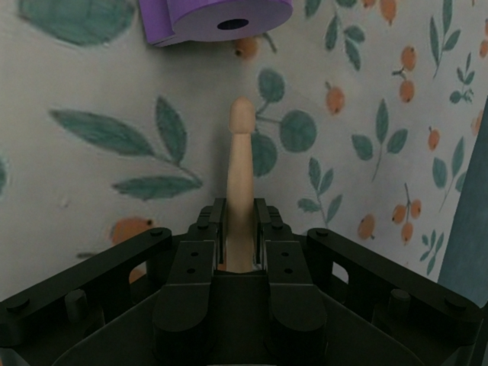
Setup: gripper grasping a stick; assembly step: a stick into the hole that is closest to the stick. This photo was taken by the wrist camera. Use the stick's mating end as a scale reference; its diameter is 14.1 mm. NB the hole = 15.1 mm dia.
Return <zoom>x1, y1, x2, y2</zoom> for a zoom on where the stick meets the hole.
<zoom>120, 0, 380, 260</zoom>
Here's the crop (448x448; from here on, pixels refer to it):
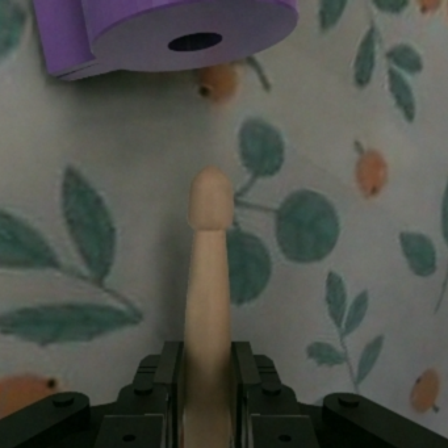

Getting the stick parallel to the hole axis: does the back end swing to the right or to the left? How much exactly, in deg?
right, 8 degrees

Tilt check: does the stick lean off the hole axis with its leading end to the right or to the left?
right

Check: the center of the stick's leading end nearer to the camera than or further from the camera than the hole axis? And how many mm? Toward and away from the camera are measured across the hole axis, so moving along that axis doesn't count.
further, 4.8 mm

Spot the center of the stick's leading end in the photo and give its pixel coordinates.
(211,165)

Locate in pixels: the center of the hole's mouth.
(195,42)

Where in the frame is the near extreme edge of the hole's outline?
(194,33)

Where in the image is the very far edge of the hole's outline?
(196,50)

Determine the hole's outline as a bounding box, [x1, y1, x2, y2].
[167, 32, 222, 51]

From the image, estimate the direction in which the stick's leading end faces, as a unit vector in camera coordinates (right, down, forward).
[0.01, -0.97, -0.26]

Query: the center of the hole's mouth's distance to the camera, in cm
14.6 cm

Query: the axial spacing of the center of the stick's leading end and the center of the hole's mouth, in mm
31.6 mm

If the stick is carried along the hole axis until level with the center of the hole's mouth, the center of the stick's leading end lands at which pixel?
(195,47)

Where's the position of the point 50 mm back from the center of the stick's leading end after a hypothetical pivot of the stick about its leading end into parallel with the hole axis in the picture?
(232,325)

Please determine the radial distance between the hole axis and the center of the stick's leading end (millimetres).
4.8 mm
